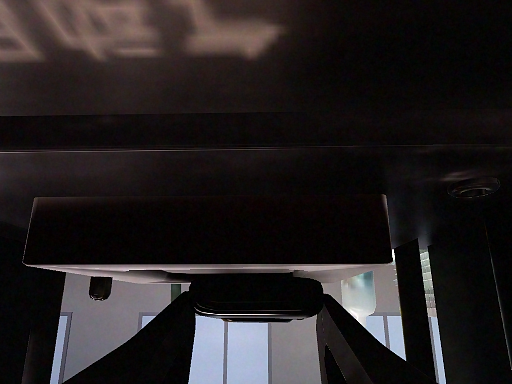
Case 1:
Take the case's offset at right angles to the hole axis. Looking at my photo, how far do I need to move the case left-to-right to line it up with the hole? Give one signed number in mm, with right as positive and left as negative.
-10.4 mm
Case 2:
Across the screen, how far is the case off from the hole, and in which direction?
10.4 mm to the right
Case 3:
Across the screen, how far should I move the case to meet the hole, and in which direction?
10.4 mm to the left
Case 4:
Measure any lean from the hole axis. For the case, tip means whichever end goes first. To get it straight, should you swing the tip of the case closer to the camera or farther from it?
closer
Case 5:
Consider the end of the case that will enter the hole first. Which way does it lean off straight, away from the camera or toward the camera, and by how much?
Away from the camera, 3.3°
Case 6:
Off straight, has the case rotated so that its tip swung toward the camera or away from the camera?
Away from the camera
